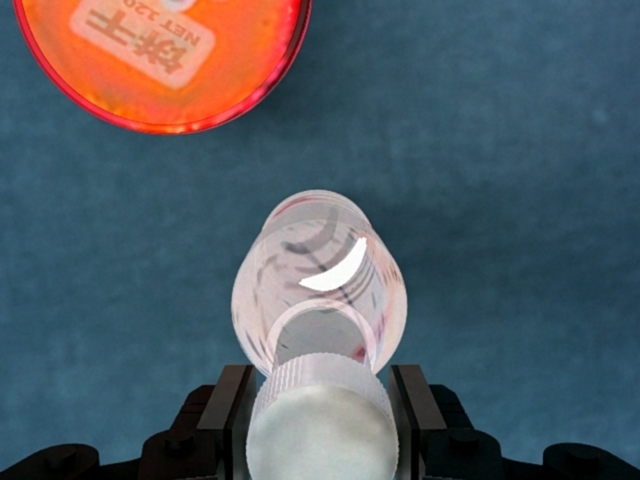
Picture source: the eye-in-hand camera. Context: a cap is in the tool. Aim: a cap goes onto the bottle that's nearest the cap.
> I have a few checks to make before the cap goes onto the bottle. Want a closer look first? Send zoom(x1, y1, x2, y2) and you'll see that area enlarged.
zoom(170, 160, 490, 480)
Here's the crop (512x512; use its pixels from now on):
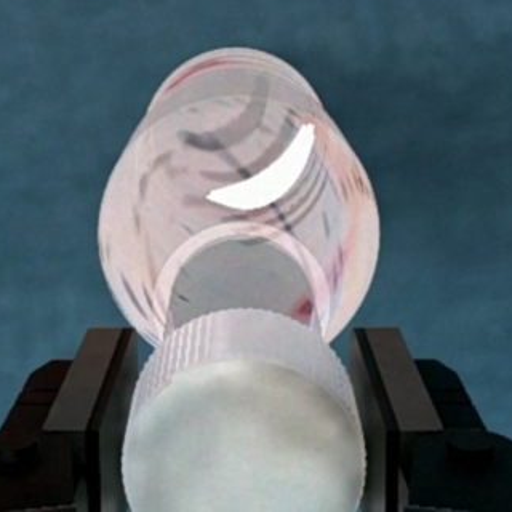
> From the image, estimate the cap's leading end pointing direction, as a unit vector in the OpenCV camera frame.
[0.00, -0.17, 0.99]
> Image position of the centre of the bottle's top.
(241, 309)
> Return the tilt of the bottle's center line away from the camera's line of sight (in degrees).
19°
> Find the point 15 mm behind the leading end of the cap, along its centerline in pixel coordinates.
(244, 463)
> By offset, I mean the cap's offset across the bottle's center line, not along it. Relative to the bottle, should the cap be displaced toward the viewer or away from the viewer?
Toward the viewer
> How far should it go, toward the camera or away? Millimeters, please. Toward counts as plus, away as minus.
+4.2 mm
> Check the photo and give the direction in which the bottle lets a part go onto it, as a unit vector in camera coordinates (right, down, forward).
[-0.01, -0.16, 0.99]
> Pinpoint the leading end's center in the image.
(243, 413)
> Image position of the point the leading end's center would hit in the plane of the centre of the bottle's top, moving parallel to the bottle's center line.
(241, 332)
